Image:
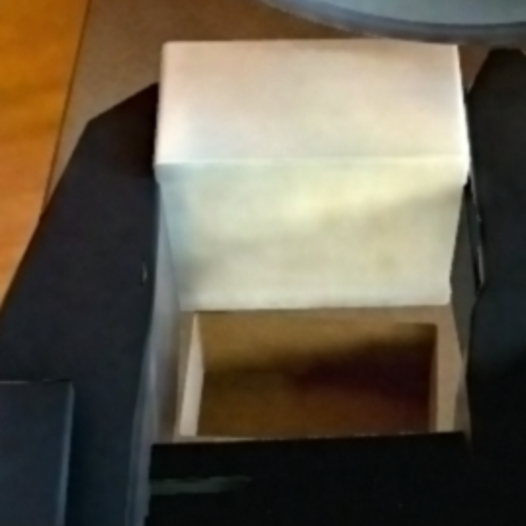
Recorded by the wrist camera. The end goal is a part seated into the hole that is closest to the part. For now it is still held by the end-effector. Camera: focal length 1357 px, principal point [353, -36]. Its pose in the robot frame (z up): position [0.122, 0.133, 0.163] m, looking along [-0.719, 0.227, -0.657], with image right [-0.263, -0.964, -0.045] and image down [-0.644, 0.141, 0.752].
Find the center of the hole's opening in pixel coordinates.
[312, 377]
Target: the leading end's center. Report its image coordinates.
[312, 248]
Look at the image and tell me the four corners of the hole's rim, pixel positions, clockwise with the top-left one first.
[195, 311], [437, 323], [437, 448], [178, 435]
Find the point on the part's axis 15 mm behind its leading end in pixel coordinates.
[311, 177]
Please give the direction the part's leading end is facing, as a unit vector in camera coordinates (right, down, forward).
[-0.02, 0.67, 0.74]
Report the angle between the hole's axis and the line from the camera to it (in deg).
24.2
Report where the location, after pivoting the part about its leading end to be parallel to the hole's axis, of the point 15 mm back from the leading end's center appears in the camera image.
[311, 179]
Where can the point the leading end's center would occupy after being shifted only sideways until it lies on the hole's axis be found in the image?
[310, 292]
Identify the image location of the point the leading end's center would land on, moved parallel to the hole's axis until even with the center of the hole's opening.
[313, 336]
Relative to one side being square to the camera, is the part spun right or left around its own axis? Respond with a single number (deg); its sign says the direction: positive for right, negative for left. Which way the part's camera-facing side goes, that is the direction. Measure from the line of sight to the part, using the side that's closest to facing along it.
0.4
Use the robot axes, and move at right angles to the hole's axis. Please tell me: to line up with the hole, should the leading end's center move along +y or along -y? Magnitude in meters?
0.0002 m -y
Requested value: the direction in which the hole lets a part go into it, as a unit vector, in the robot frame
[-0.96, 0.28, 0.00]
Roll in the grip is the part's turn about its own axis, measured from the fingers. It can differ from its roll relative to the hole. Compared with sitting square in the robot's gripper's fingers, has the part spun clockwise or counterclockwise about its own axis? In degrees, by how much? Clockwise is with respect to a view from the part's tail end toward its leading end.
0.9° clockwise
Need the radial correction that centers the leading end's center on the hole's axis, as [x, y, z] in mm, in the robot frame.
[0.0, -0.2, 5.6]
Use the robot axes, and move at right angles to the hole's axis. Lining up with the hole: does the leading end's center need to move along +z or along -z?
+z
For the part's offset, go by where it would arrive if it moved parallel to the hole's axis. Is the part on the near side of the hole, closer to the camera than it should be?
No
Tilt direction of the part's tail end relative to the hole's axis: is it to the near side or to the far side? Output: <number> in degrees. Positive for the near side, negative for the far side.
-1.0
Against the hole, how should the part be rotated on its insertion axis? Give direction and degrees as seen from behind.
Clockwise 4.5°
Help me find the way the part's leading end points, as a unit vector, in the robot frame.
[-0.96, 0.28, 0.02]
